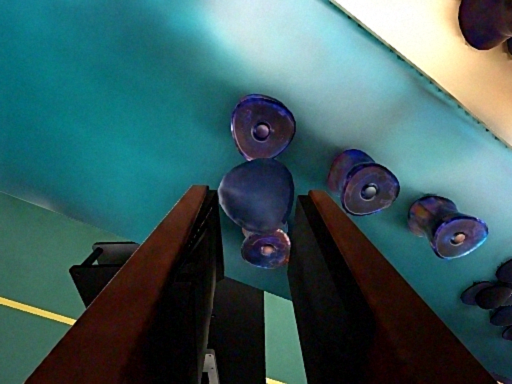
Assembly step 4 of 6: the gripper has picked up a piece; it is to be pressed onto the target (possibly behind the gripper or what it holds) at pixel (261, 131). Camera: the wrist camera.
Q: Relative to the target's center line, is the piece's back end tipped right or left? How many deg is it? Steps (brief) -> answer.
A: Leading end at (258, 195)
10 mm back along its center line: (260, 195)
If it were straight, that would be at (258, 214)
The difference has a component of 1.6 px right
At about 4.43 px/mm, that's 1.6 / 4.43 = 0.4 mm
Its back end leans asin(0.4 / 10) = 2° that way, so its leading end points left
Answer: right, 2 deg
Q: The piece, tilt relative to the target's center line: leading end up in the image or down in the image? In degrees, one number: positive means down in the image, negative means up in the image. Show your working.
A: Leading end at (258, 195)
10 mm back along its center line: (260, 195)
If it were straight, that would be at (258, 214)
The difference has a component of 16.5 px up in the image
At about 3.92 px/mm, that's 16.5 / 3.92 = 4.2 mm
Its back end leans asin(4.2 / 10) = 25° that way, so its leading end points down in the image
Answer: 25
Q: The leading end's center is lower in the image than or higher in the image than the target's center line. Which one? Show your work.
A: Leading end at (258, 195), target at (261, 131)
Gap along the axis ≈ 28.8 mm
Pushed straight on, it lands at (257, 161)
Its miss has a component of 30.4 px down in the image
Scale that way ≈ 2.71 px/mm
Offset = 30.4 / 2.71 = 11.2 mm
Answer: lower
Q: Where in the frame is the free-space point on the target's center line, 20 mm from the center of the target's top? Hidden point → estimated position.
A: (263, 145)
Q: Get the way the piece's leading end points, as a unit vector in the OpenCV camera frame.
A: [-0.04, 0.00, 1.00]
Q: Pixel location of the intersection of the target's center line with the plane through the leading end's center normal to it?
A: (265, 154)
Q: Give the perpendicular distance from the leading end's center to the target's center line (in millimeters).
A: 11.4 mm
